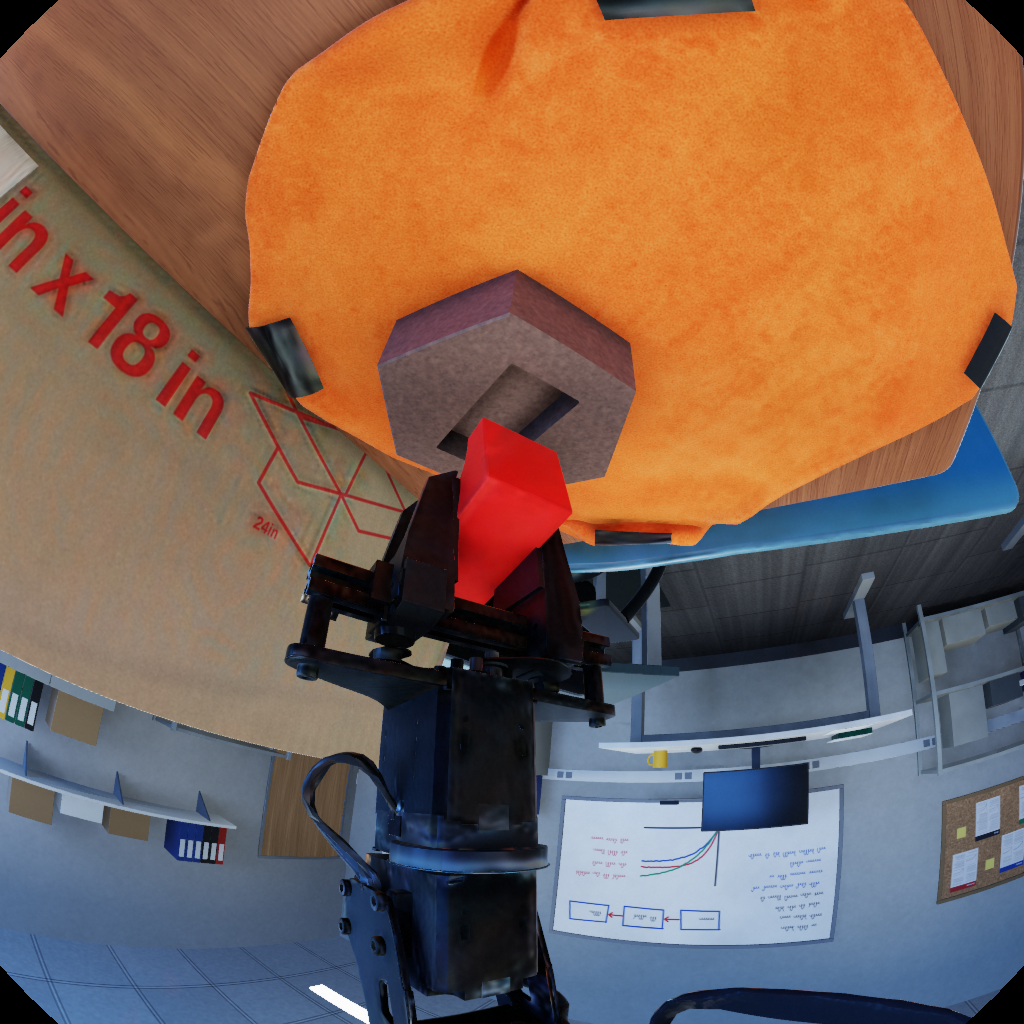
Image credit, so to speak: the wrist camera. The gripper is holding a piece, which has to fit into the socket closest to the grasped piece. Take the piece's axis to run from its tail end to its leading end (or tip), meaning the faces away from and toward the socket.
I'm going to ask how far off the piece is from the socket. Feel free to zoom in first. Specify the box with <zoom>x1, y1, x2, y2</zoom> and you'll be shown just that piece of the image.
<zoom>340, 250, 680, 590</zoom>
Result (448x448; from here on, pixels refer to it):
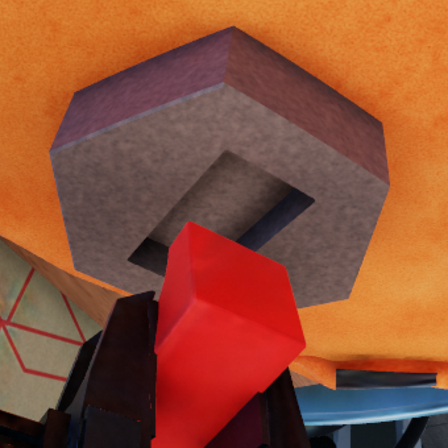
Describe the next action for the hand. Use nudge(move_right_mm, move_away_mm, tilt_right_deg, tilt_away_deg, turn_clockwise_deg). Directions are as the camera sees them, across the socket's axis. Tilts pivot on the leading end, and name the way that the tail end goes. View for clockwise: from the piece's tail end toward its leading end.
nudge(5.6, -2.1, -8, 16, 1)
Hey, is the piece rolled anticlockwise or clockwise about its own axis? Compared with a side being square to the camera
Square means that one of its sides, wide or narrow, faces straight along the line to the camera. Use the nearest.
clockwise
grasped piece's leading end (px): (180, 320)
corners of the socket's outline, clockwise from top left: (226, 148), (316, 200), (204, 295), (126, 260)
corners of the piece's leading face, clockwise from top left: (188, 218), (286, 265), (174, 400), (87, 370)
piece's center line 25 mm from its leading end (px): (184, 390)
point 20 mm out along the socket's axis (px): (206, 286)
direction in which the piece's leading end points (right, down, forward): [-0.09, -0.70, 0.71]
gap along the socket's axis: 31 mm
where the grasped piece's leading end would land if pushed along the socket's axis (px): (194, 233)
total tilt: 18 degrees
